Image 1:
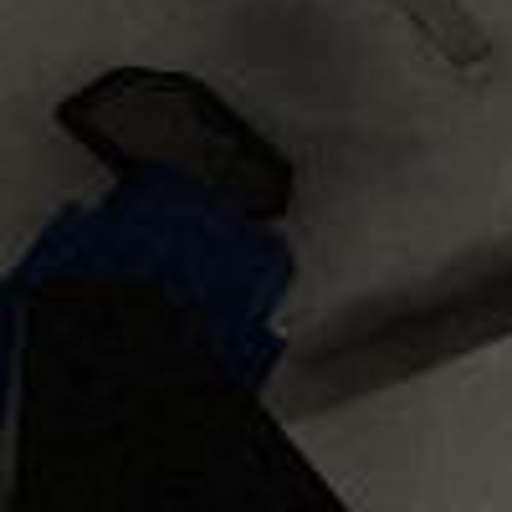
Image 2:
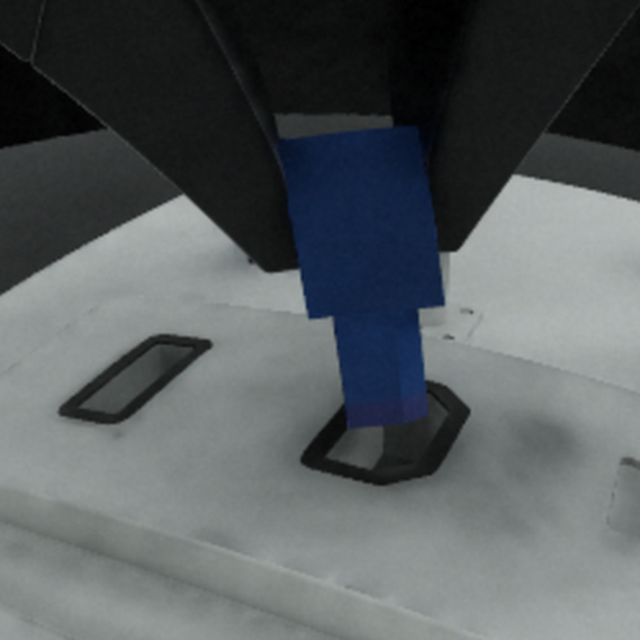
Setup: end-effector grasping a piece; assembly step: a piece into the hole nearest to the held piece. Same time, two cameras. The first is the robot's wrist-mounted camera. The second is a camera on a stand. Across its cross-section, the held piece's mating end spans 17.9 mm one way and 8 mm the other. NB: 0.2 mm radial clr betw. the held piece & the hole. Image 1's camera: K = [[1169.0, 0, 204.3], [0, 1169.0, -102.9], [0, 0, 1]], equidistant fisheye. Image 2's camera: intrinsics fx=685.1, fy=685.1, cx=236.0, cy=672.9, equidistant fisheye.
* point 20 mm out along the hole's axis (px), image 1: (152, 324)
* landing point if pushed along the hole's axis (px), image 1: (218, 181)
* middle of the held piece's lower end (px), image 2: (384, 403)
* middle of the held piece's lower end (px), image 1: (211, 222)
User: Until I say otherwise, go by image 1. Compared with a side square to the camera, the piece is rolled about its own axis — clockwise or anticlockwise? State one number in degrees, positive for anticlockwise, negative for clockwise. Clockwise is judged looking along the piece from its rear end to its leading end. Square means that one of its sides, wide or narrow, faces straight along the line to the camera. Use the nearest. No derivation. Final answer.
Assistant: -0.9
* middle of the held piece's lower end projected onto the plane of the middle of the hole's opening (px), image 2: (383, 443)
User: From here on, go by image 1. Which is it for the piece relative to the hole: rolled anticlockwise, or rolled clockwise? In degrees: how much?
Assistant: anticlockwise, 24.5°
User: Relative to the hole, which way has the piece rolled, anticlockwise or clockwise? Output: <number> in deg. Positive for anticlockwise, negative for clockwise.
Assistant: +24.5
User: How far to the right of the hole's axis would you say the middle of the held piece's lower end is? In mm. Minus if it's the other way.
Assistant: +3
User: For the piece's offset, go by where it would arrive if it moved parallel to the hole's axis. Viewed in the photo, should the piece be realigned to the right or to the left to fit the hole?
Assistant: Left
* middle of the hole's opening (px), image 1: (185, 155)
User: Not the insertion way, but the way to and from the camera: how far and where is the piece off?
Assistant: 3 mm too far from the camera
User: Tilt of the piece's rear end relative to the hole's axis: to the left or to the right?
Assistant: left
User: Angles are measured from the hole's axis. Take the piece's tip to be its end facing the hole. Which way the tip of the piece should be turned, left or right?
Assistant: It should be turned to the left.
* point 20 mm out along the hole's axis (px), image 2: (396, 260)
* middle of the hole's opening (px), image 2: (395, 424)
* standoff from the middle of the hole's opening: 5 mm
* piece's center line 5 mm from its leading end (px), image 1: (187, 258)
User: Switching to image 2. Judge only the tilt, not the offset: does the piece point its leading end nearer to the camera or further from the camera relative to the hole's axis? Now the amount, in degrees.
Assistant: nearer, 17.0°
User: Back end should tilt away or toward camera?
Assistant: toward
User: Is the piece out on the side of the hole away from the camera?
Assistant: No
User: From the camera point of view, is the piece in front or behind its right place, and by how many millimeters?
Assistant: In front, 4 mm
